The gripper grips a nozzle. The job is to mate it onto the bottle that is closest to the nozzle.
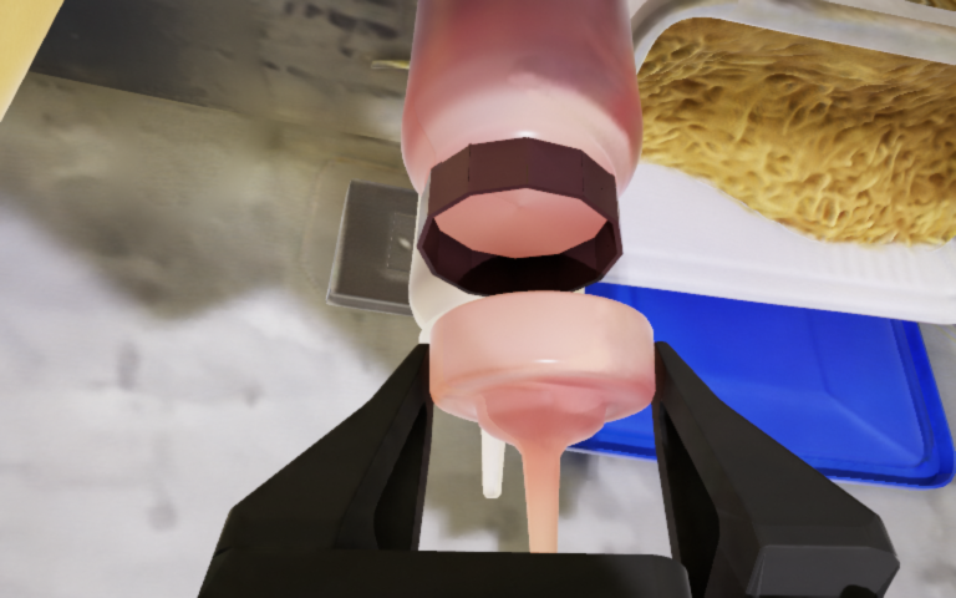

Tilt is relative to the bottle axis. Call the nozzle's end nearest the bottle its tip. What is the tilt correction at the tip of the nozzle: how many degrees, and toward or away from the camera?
8° away from the camera
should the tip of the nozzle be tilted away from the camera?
yes
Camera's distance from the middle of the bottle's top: 17.7 cm
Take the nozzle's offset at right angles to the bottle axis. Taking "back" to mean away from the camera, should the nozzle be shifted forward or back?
forward
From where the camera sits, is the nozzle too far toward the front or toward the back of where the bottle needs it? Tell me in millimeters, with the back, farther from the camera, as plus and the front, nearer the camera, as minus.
+10.7 mm
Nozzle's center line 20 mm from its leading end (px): [541, 415]
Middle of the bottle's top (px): [519, 251]
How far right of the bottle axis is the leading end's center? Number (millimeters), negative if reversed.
4.8
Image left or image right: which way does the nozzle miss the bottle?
Image right
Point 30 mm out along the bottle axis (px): [519, 362]
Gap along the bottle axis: 17.4 mm
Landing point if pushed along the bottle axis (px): [539, 274]
